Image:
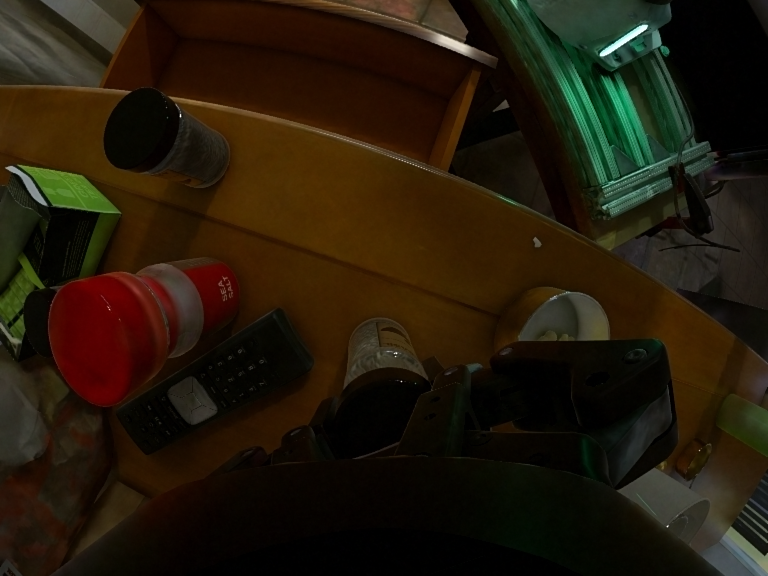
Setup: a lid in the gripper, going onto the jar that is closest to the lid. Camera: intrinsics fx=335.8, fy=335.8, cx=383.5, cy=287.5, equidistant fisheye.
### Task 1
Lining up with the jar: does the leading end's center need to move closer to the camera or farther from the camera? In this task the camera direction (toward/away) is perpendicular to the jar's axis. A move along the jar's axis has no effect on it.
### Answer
farther

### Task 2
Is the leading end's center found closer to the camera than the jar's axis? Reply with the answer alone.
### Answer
yes

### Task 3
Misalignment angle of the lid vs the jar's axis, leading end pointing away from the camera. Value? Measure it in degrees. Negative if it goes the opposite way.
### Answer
+1

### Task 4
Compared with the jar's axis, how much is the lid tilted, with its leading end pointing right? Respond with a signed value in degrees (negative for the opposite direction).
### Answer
+1
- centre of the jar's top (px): [386, 391]
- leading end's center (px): [389, 415]
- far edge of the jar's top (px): [392, 427]
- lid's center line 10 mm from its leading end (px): [390, 427]
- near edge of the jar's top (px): [380, 352]
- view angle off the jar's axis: 27°
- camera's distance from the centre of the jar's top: 17.4 cm
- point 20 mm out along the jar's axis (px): [389, 410]
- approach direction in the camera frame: [-0.06, -0.15, 0.99]
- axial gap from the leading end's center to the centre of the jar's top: 32.1 mm
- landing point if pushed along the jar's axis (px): [384, 383]
